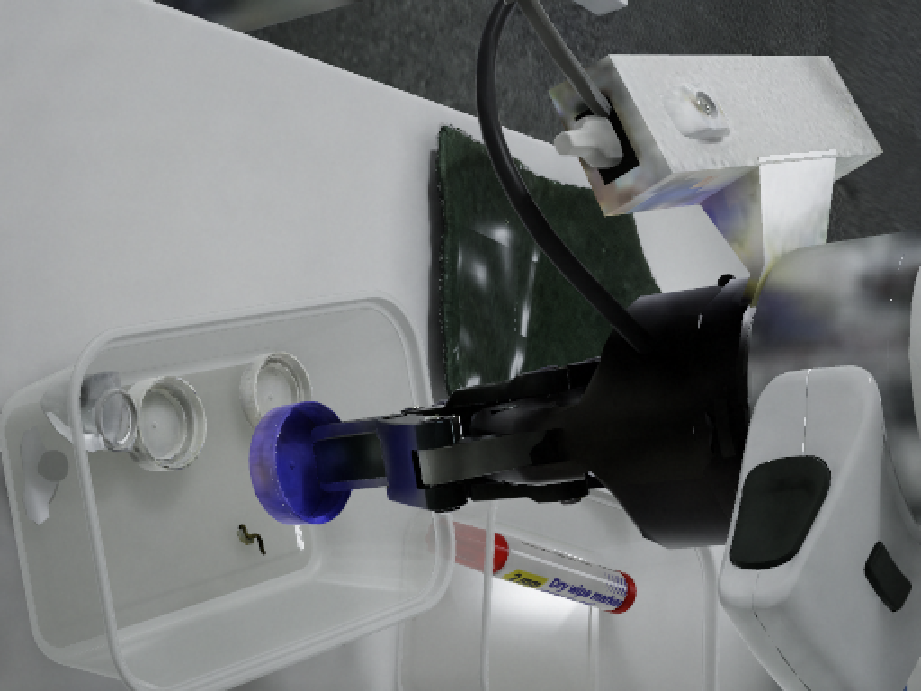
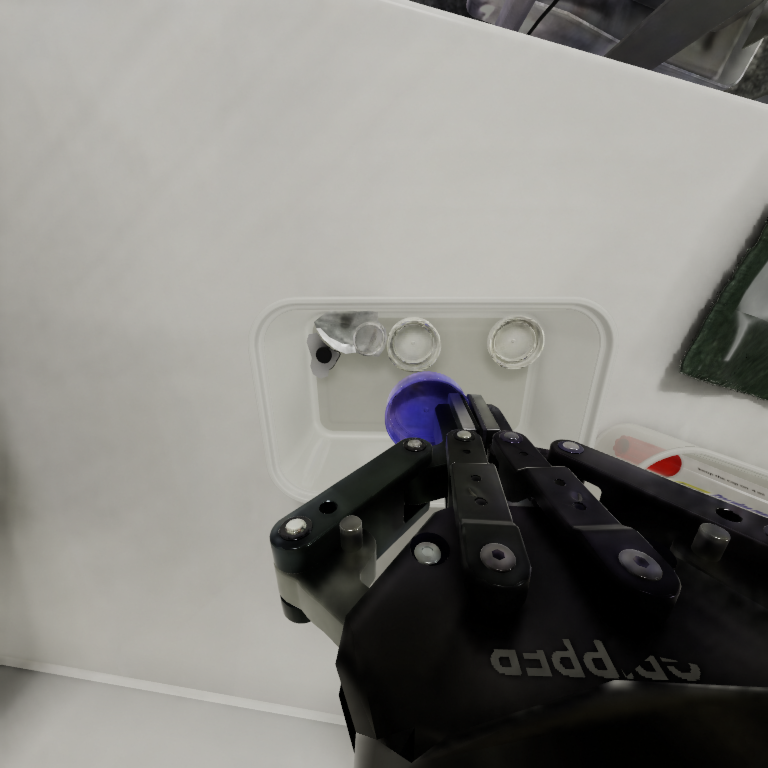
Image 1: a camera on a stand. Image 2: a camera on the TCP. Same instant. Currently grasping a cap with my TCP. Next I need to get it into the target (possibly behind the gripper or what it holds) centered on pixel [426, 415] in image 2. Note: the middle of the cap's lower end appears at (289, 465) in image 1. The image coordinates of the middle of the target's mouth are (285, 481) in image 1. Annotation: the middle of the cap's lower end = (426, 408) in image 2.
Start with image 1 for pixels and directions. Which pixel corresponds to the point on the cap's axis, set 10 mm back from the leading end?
(312, 462)

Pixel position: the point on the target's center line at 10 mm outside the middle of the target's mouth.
(308, 479)

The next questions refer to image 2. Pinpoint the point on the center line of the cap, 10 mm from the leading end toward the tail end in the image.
(427, 418)

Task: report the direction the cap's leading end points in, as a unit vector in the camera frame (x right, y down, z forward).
[0.03, -0.37, 0.93]

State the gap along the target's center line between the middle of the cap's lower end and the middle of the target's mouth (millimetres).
3.5

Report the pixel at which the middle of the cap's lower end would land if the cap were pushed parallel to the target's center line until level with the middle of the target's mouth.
(425, 405)

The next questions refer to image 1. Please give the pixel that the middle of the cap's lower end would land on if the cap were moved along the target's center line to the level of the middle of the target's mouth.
(281, 466)

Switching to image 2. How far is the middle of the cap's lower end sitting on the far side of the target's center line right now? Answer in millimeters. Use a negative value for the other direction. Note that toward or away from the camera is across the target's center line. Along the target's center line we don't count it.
-5.3
